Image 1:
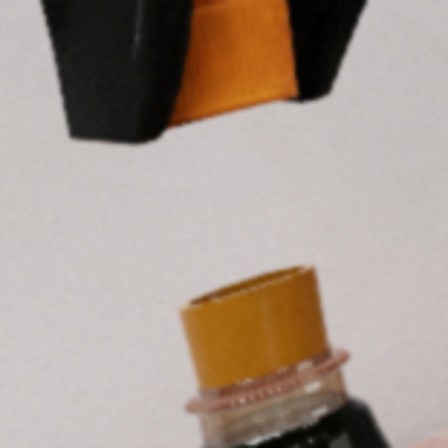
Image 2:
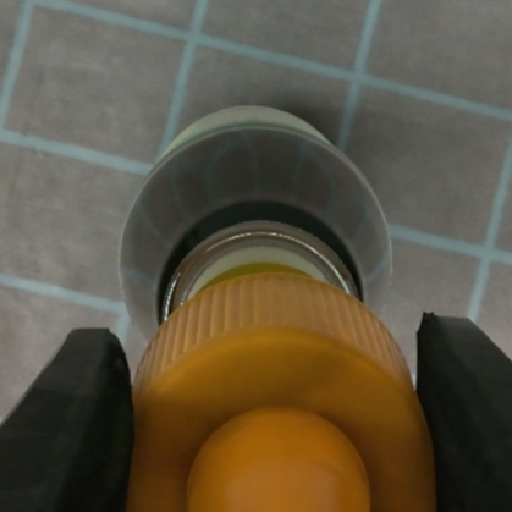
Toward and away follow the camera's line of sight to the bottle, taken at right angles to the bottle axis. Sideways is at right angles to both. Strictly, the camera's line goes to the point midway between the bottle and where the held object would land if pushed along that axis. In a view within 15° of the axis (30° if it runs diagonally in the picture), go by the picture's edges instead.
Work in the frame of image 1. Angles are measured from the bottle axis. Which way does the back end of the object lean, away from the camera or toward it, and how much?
Toward the camera, 2 degrees.

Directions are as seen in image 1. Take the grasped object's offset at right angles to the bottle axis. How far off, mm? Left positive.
1.5 mm

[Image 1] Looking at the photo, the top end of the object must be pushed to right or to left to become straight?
left

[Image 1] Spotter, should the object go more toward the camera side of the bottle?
Yes

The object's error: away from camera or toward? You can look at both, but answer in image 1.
Away from the camera.
